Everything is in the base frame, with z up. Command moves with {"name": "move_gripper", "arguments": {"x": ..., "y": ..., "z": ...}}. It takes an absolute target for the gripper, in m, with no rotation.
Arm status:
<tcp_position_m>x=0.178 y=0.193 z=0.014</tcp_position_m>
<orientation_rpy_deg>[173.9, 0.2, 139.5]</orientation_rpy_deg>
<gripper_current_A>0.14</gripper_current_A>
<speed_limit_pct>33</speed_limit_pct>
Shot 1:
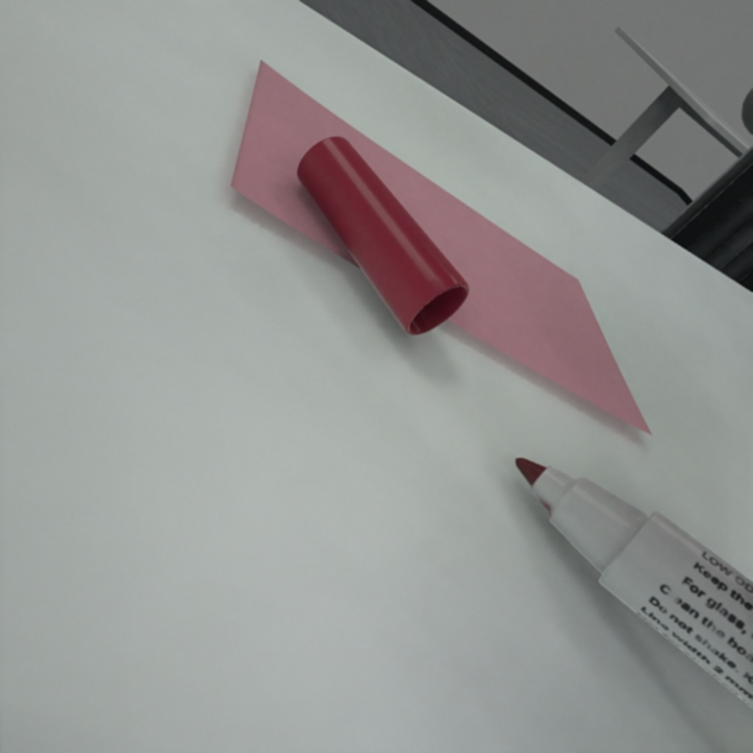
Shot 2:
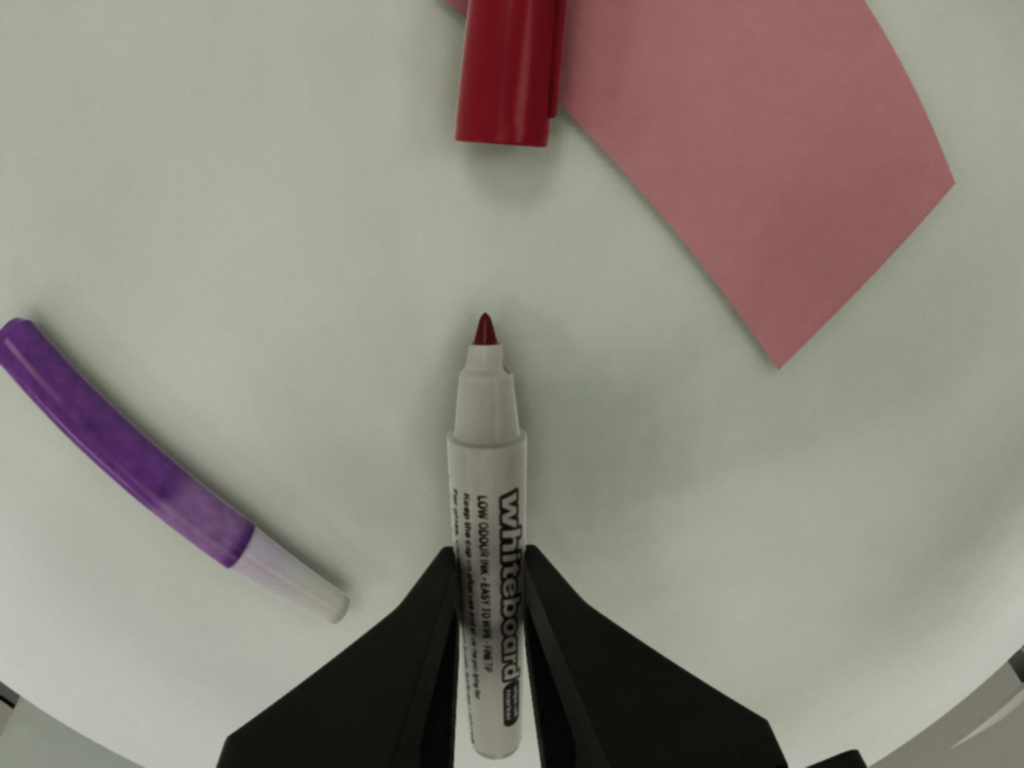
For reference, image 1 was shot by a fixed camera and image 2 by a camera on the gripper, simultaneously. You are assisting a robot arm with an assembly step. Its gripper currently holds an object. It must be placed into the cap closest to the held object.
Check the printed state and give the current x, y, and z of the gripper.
x=0.178 y=0.193 z=0.014
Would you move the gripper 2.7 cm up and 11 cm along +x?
{"name": "move_gripper", "arguments": {"x": 0.288, "y": 0.193, "z": 0.041}}
